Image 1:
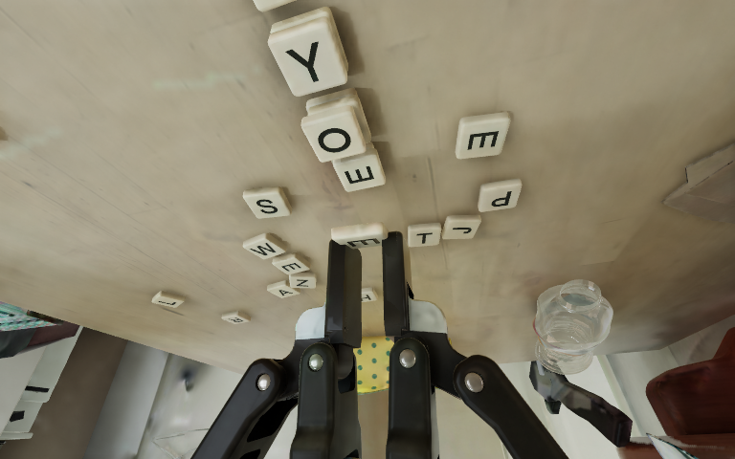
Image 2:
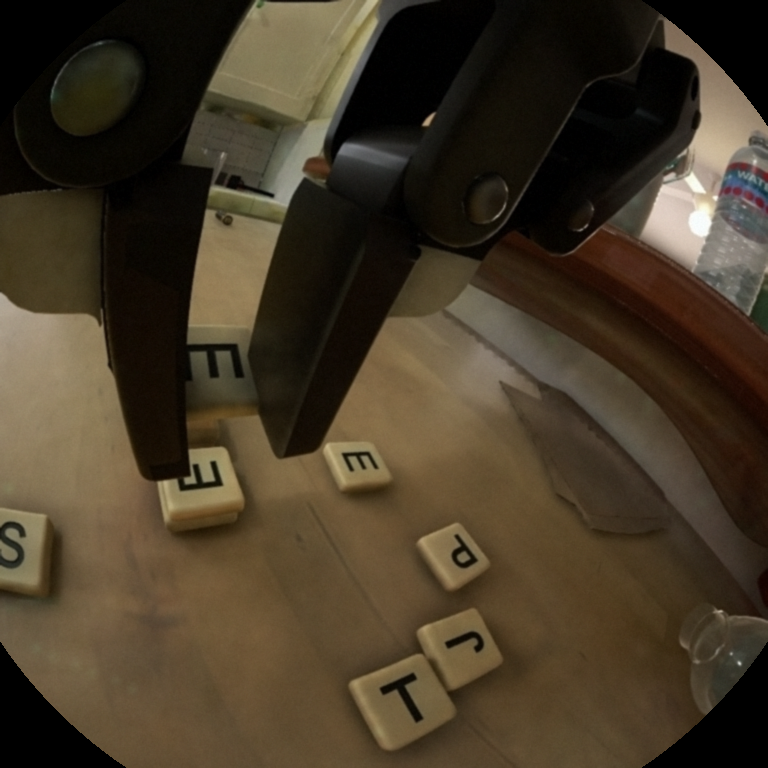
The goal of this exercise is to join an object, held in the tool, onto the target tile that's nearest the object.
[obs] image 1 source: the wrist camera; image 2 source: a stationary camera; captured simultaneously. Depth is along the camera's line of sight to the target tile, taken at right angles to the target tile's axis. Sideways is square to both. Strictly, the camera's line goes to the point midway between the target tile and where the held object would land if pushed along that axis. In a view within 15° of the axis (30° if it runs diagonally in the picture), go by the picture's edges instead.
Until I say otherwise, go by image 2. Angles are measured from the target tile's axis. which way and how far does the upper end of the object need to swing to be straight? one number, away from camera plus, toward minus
+18°
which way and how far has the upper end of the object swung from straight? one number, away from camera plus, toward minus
-18°
